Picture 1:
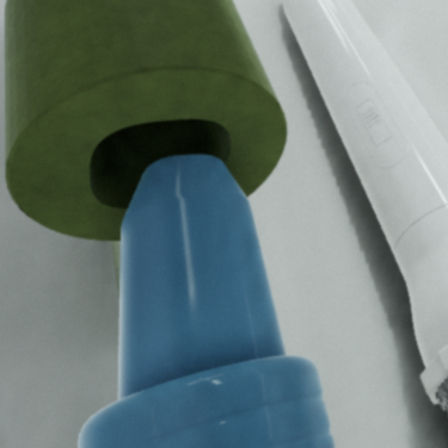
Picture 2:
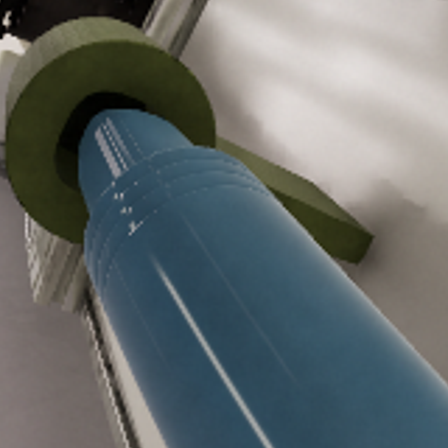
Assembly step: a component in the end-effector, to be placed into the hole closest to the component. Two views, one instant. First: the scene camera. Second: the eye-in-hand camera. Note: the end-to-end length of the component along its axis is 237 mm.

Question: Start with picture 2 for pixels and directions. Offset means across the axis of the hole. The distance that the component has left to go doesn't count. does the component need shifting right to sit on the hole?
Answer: no
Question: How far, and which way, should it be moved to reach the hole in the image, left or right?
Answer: 1.9 mm left
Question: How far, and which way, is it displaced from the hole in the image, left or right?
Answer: 1.9 mm right
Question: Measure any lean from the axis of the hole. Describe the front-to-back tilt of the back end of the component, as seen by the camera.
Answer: Leaning away from the camera
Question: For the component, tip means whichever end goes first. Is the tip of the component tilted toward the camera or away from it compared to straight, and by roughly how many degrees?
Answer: Toward the camera, 11°
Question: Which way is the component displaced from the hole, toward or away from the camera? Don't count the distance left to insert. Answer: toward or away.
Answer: toward
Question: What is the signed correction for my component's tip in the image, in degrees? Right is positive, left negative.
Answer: 2°
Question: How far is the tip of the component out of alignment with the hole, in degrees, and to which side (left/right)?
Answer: 2 degrees, left
